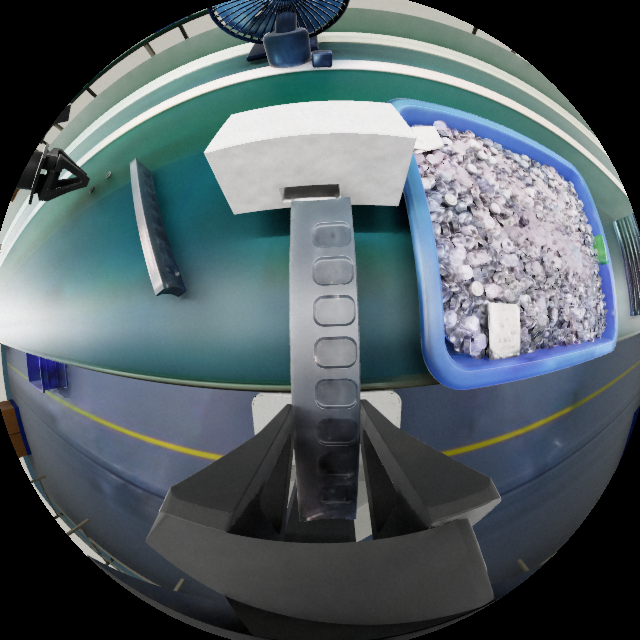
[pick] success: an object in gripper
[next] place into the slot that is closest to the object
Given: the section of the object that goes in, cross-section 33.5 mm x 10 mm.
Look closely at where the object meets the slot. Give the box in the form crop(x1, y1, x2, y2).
crop(200, 120, 510, 430)
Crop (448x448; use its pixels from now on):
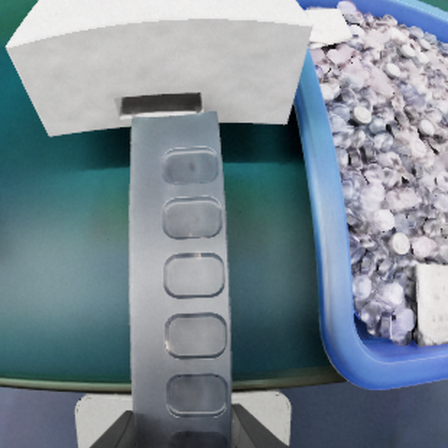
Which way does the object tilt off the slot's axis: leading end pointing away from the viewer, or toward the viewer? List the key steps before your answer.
If it were straight, the object would be seen about 42° from end-on
It's seen about 55° from end-on
Its rear end leans 55 - 42 = 13° away from the viewer, so its leading end points toward the viewer
Final answer: Toward
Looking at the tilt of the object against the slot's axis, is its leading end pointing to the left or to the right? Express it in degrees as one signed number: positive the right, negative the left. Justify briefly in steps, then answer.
Leading end at (175, 119)
50 mm back along its center line: (178, 238)
If it were straight, that would be at (176, 225)
The difference has a component of 3.0 px to the right
At about 2.98 px/mm, that's 3.0 / 2.98 = 1.0 mm
Its rear end leans asin(1.0 / 50) = 1° that way, so its leading end points to the left
Final answer: -1
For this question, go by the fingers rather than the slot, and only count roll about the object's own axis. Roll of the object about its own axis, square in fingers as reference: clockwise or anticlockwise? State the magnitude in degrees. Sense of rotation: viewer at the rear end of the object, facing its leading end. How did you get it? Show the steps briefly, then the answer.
Across its leading end, its midline runs from (134, 123) to (217, 116)
Square in the fingers, that would run from (133, 121) to (217, 119)
So it's rolled about 5° anticlockwise
Final answer: Anticlockwise, 5 degrees
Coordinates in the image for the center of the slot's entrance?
(159, 105)
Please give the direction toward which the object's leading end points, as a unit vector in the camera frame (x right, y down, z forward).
[-0.02, -0.99, 0.10]
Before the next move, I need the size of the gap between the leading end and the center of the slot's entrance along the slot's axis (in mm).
6.8 mm
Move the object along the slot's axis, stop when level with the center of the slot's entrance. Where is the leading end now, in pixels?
(175, 108)
